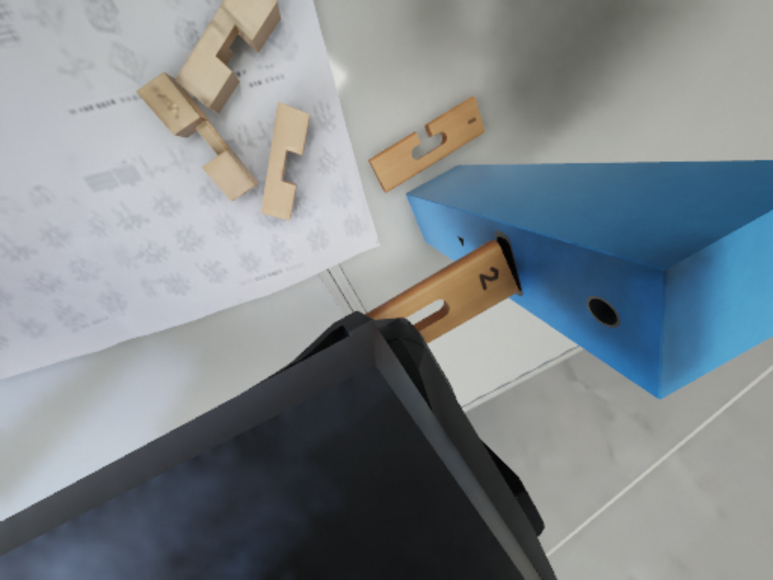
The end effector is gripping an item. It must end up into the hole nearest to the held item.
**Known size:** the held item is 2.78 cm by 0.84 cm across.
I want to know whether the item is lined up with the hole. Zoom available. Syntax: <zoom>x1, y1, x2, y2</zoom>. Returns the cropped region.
<zoom>370, 170, 560, 360</zoom>
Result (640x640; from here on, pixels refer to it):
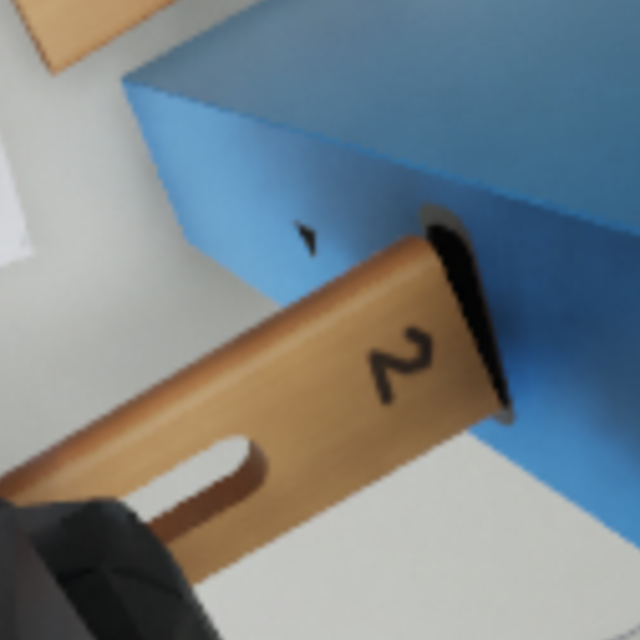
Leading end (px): [453, 324]
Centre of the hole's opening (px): [467, 319]
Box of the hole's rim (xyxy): [428, 224, 506, 407]
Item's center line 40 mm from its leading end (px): [194, 475]
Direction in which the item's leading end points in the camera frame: [0.86, -0.51, -0.07]
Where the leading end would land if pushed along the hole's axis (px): [467, 316]
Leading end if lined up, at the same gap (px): [454, 326]
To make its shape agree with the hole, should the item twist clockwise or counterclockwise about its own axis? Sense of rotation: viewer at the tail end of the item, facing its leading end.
Clockwise
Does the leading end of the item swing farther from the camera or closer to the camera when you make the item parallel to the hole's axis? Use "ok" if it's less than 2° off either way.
Farther
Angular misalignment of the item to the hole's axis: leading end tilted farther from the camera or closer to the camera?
Closer
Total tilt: 5°
